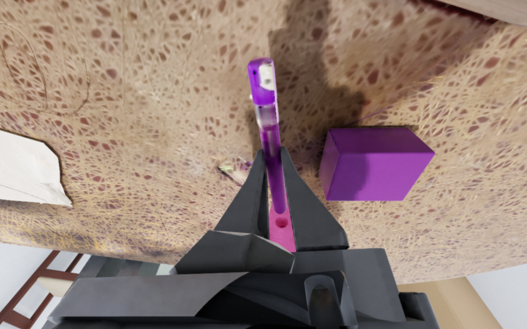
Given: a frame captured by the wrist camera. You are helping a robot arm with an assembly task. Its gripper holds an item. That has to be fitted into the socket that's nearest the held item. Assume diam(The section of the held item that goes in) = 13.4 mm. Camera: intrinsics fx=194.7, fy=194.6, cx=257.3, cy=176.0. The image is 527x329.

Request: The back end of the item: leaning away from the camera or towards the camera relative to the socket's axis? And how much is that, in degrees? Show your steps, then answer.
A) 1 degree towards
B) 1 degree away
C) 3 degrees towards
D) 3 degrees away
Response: If it were straight, the item would be seen about 38° from end-on
It's seen about 35° from end-on
Its back end leans 38 - 35 = 3° towards the camera, so its leading end points away from the camera
So: C
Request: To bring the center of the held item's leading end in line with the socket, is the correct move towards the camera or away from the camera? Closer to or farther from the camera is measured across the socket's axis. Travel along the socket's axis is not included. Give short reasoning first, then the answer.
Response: Leading end at (280,209), socket at (281,222)
Gap along the axis ≈ 31.0 mm
Pushed straight in, it lands at (282,227)
Its miss has a component of 5.1 px towards the camera
Scale that way ≈ 0.77 px/mm
Offset = 5.1 / 0.77 = 6.6 mm
So: Away
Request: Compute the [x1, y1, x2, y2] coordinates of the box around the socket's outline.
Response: [275, 216, 288, 227]
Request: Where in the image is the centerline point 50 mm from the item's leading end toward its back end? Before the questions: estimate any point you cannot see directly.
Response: (275,174)
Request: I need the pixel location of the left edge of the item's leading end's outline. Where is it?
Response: (274,210)
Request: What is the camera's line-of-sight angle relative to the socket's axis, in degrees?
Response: 35 degrees
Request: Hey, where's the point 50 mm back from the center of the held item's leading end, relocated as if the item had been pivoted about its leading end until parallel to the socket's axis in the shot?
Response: (275,171)
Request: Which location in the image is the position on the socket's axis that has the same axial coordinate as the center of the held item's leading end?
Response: (279,204)
